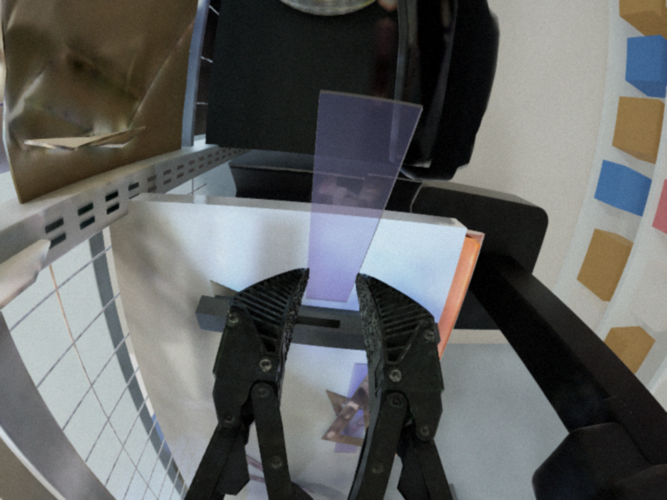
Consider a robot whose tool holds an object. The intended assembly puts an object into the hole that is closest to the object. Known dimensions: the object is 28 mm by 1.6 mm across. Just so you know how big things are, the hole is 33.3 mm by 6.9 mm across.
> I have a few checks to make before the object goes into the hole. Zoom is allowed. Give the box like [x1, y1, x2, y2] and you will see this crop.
[190, 110, 440, 360]
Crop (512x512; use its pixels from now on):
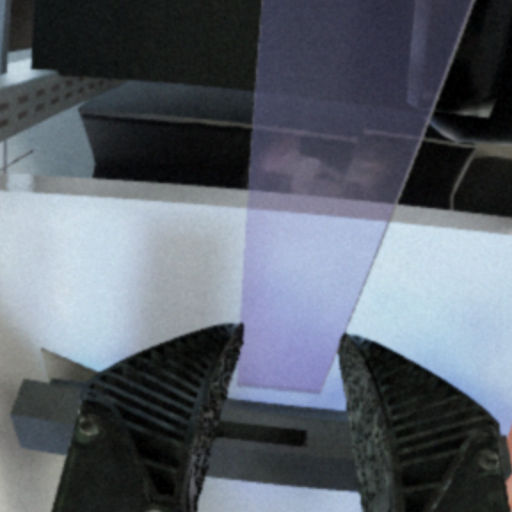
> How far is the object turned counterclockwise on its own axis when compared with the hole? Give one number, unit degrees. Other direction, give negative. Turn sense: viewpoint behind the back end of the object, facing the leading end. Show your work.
Across its leading end, its midline runs from (236, 384) to (319, 392)
Matched to the hole, that would run from (236, 384) to (319, 392)
So it's rolled about 0°
Answer: 0
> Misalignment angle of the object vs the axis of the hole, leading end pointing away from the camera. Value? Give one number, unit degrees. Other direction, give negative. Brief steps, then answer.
If it were straight, the object would be seen about 39° from end-on
It's seen about 20° from end-on
Its back end leans 39 - 20 = 19° closer to the camera, so its leading end points farther from the camera
Answer: 19
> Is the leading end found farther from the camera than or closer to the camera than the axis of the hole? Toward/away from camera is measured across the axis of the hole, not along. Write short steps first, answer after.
Leading end at (278, 388), hole at (257, 433)
Gap along the axis ≈ 10.7 mm
Pushed straight in, it lands at (274, 407)
Its miss has a component of 28.8 px farther from the camera
Scale that way ≈ 2.36 px/mm
Offset = 28.8 / 2.36 = 12.2 mm
Answer: farther
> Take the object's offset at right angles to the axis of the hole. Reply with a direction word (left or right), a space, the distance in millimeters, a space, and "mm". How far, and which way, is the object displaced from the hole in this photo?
right 4.0 mm
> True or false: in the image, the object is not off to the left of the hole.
True
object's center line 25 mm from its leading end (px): (284, 361)
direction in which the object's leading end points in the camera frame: [-0.10, 0.47, 0.88]
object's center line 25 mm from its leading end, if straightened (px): (288, 338)
